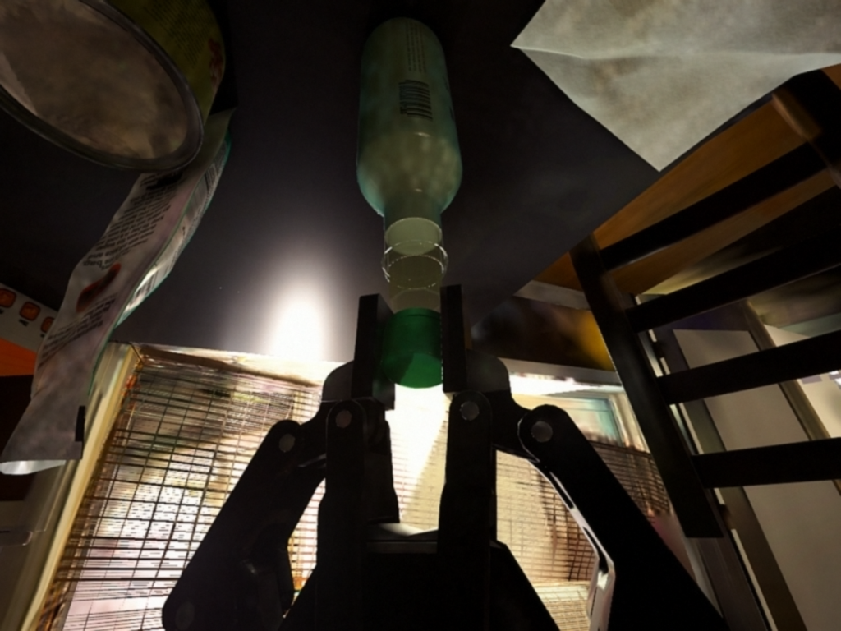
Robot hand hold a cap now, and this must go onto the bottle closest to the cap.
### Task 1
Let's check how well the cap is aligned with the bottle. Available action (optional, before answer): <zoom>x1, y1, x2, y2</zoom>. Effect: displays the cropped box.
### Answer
<zoom>330, 260, 480, 410</zoom>
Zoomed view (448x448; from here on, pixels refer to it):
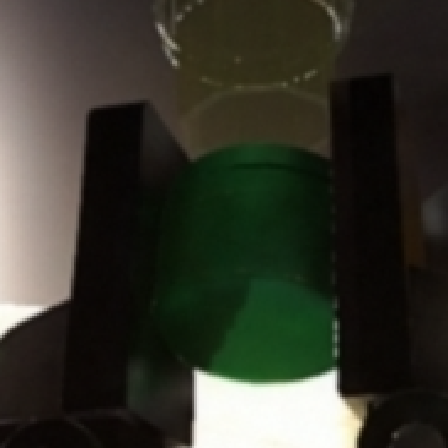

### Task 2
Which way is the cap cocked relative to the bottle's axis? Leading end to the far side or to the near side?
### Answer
far side

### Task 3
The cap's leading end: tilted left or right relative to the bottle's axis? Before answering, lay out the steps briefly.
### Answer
Leading end at (267, 209)
10 mm back along its center line: (262, 274)
If it were straight, that would be at (271, 283)
The difference has a component of 8.6 px left
At about 8.34 px/mm, that's 8.6 / 8.34 = 1.0 mm
Its rear end leans asin(1.0 / 10) = 6° that way, so its leading end points right
So: right

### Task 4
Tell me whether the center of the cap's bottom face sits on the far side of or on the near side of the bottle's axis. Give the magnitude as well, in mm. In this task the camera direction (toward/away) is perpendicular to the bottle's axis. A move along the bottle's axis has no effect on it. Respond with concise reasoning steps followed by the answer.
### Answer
Leading end at (267, 209), bottle at (261, 128)
Gap along the axis ≈ 8.0 mm
Pushed straight on, it lands at (263, 153)
Its miss has a component of 25.2 px to the far side
Scale that way ≈ 3.87 px/mm
Offset = 25.2 / 3.87 = 6.5 mm
So: far side, 6.5 mm
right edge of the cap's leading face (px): (367, 211)
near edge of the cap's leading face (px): (265, 141)
